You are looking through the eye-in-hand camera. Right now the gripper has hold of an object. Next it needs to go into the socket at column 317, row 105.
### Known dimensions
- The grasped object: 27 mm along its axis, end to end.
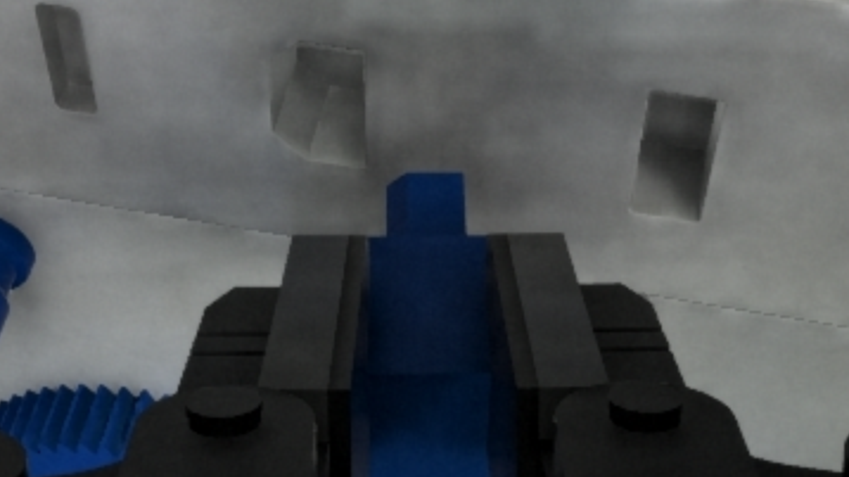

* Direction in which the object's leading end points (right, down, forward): [-0.02, -0.70, 0.72]

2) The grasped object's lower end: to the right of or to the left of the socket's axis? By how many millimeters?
Right, 14 mm

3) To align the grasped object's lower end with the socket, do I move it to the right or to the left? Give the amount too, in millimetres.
Left, 14 mm
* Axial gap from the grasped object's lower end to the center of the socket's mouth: 8 mm

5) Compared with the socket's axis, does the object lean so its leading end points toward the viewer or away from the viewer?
Away

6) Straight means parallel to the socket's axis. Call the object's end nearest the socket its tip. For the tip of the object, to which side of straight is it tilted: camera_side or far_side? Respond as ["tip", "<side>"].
["tip", "far_side"]

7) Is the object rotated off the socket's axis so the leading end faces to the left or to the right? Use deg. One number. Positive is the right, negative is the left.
-11

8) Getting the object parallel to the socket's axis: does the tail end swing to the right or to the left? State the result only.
Left
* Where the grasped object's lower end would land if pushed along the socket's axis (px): (438, 165)
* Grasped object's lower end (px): (423, 227)

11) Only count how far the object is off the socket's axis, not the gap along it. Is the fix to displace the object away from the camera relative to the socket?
No
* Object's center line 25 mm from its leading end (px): (428, 428)
